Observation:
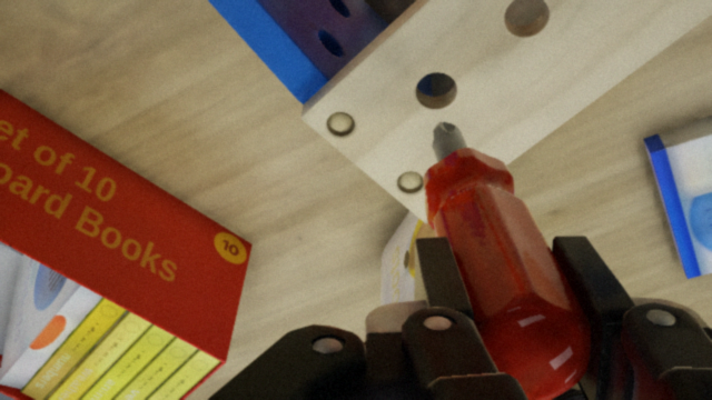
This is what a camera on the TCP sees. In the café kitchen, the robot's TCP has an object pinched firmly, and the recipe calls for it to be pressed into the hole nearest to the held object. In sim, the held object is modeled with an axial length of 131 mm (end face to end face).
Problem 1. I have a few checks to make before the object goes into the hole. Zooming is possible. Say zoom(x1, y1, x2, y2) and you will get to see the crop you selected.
zoom(330, 50, 520, 240)
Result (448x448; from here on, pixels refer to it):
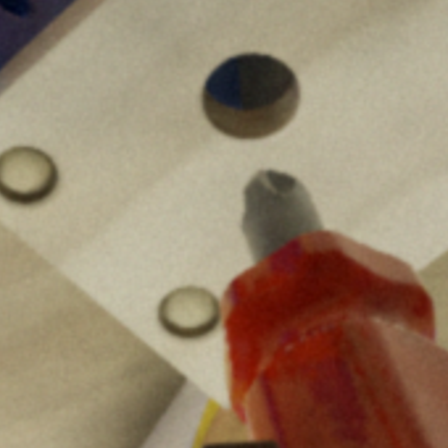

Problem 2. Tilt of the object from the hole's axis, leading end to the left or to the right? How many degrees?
5.2 degrees left

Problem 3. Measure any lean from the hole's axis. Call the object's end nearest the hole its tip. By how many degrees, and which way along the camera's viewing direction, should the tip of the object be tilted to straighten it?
11.8° toward the camera

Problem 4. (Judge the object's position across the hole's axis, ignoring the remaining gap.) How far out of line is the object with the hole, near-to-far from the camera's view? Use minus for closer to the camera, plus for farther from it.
+1.9 mm

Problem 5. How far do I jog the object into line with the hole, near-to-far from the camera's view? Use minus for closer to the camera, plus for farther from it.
-1.9 mm

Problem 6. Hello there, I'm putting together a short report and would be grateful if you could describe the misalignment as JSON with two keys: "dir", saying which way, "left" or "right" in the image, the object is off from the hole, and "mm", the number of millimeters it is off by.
{"dir": "right", "mm": 0.7}

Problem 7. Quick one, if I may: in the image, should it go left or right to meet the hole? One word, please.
left

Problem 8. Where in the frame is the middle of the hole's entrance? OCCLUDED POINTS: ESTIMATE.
(251, 97)

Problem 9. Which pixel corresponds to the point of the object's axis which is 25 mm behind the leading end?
(288, 244)

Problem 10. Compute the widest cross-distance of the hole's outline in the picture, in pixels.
98

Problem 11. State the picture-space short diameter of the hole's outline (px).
84

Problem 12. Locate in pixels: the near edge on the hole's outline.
(246, 54)

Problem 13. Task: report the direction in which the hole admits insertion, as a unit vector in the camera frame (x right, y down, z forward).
[0.04, -0.60, 0.80]

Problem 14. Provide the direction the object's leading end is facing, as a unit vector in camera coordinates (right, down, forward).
[-0.02, -0.41, 0.91]

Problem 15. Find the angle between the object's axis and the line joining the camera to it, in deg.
20.5

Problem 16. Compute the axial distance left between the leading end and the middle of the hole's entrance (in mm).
21.5

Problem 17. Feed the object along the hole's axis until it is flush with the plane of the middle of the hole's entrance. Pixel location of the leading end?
(257, 108)

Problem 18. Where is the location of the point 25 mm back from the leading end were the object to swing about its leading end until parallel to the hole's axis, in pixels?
(274, 280)
